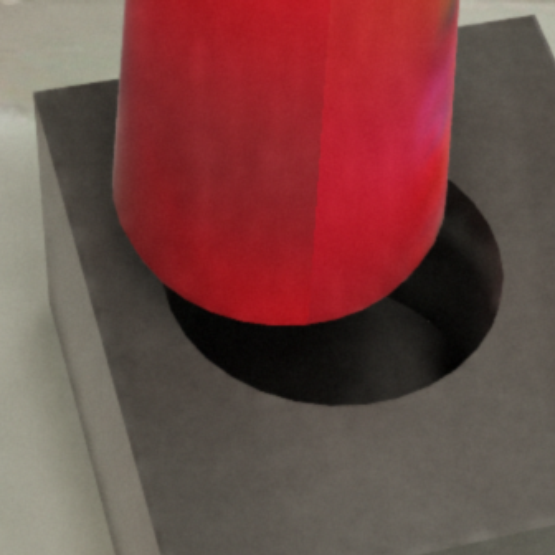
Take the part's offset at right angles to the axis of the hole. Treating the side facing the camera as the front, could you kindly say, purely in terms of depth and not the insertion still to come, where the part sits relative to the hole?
Behind it
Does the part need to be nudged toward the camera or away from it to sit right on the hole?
Toward it
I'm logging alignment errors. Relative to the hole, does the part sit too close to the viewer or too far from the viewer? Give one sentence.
It sits too far from the viewer.
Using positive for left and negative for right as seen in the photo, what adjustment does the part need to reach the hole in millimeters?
-8.4 mm
